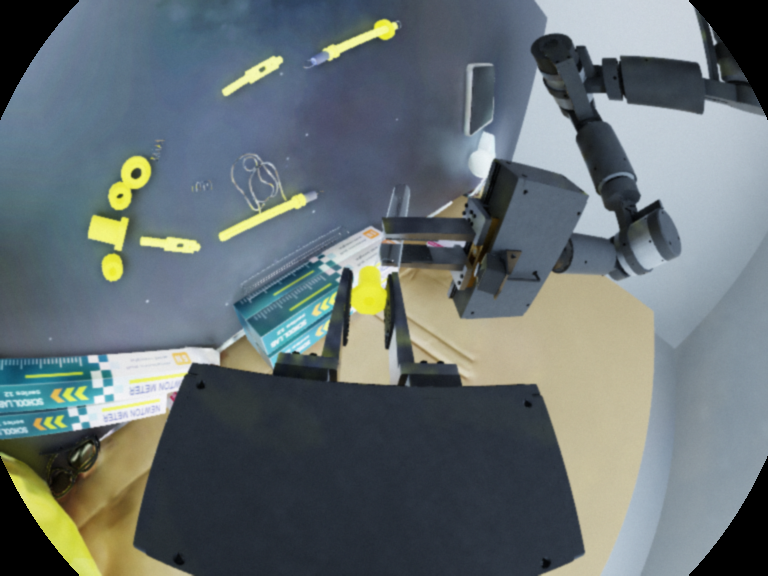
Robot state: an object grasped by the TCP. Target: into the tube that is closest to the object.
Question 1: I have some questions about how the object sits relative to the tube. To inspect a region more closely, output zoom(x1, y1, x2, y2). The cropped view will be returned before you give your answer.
zoom(330, 240, 430, 340)
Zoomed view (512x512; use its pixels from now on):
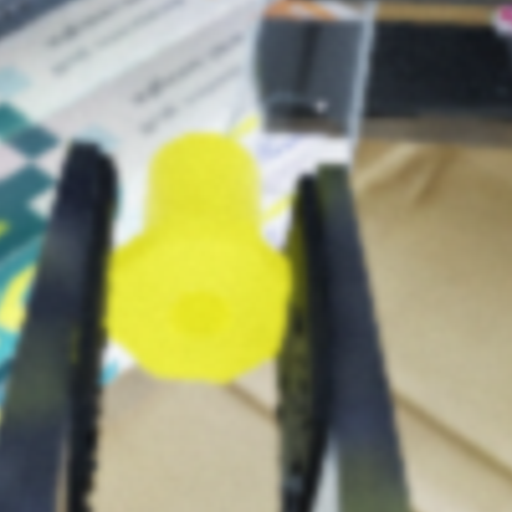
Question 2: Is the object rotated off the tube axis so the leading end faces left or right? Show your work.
Leading end at (203, 177)
20 mm back along its center line: (200, 271)
If it were straight, that would be at (178, 276)
The difference has a component of 20.8 px right
At about 7.78 px/mm, that's 20.8 / 7.78 = 2.7 mm
Its rear end leans asin(2.7 / 20) = 8° that way, so its leading end points left
So: Left
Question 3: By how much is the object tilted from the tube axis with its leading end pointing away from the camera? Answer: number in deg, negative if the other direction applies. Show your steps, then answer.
If it were straight, the object would be seen about 41° from end-on
It's seen about 37° from end-on
Its rear end leans 41 - 37 = 4° towards the camera, so its leading end points away from the camera
So: 4
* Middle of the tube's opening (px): (288, 149)
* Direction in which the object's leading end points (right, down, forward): [-0.02, -0.64, 0.77]
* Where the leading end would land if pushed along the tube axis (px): (214, 135)
